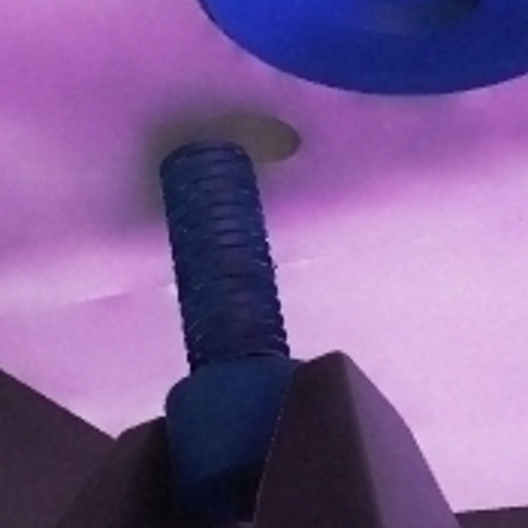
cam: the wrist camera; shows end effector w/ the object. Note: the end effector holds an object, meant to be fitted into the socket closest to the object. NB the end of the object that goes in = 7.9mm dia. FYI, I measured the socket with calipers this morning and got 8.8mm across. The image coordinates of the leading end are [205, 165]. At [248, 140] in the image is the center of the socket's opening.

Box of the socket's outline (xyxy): [198, 115, 299, 165]
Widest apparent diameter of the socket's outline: 101 px
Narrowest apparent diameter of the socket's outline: 50 px
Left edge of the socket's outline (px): [197, 136]
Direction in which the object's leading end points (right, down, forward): [-0.12, -0.78, 0.62]
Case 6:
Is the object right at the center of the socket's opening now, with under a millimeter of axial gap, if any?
No
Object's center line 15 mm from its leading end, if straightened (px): [190, 334]
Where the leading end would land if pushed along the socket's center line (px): [210, 112]
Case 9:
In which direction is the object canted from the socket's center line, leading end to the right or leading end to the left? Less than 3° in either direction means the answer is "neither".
Left
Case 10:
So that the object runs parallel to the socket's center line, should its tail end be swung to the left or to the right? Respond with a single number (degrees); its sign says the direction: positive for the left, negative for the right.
12.8
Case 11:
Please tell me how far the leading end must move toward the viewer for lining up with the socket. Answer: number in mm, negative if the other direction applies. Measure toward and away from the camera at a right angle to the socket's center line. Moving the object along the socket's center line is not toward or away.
-4
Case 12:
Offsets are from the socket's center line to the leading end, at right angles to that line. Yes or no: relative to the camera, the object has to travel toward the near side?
No
